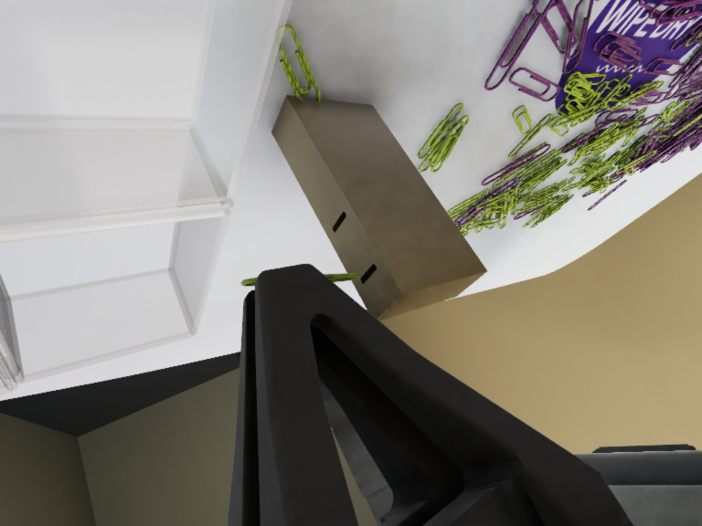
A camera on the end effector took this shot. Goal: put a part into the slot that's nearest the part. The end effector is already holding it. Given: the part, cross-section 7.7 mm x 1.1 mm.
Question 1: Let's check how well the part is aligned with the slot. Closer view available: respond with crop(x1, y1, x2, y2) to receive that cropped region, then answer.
crop(300, 230, 400, 330)
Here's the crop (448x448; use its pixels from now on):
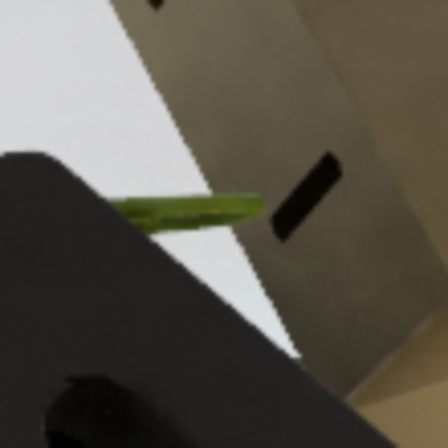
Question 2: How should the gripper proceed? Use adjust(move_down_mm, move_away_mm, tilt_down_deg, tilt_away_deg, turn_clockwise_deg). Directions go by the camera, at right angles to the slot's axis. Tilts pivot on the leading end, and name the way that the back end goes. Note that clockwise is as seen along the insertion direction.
adjust(-0.1, 0.2, 8, -3, -22)
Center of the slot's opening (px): [305, 197]
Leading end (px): [254, 210]
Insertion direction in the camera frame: [0.78, -0.15, 0.61]
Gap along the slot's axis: 4 mm
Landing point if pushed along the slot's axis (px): [307, 198]
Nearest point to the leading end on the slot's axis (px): [252, 208]
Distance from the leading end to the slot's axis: 0 mm
